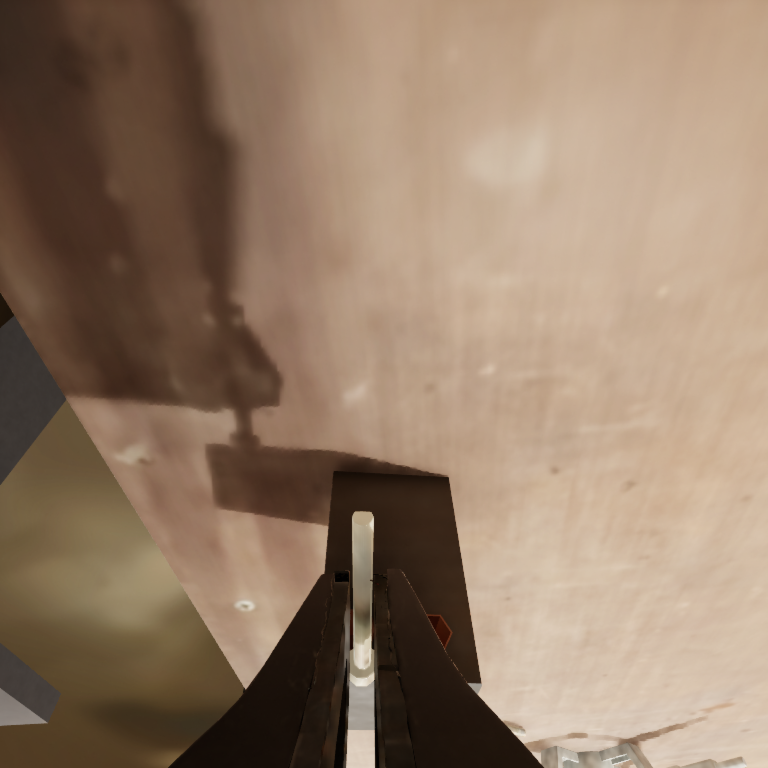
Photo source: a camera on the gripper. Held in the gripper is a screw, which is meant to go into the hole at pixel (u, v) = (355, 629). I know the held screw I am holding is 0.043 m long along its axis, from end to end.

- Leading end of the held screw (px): (362, 670)
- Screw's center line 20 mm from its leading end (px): (362, 608)
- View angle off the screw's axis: 29 deg
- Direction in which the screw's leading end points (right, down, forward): [-0.03, 0.86, 0.51]
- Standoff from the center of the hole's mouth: 0.9 mm
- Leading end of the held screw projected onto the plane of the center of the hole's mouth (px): (361, 672)
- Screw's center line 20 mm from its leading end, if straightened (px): (370, 621)
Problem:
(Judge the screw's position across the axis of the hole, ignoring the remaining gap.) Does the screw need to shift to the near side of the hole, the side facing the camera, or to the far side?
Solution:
far
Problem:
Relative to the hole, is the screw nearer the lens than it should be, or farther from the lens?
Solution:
Nearer
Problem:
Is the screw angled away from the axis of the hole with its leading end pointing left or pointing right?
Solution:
Right
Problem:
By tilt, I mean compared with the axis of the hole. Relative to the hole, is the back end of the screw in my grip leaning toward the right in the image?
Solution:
No
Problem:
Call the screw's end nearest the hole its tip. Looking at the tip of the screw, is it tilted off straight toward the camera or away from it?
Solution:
Toward
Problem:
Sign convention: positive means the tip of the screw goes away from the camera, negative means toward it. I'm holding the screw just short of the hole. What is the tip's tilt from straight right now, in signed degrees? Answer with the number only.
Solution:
-6
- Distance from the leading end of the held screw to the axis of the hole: 8.7 mm
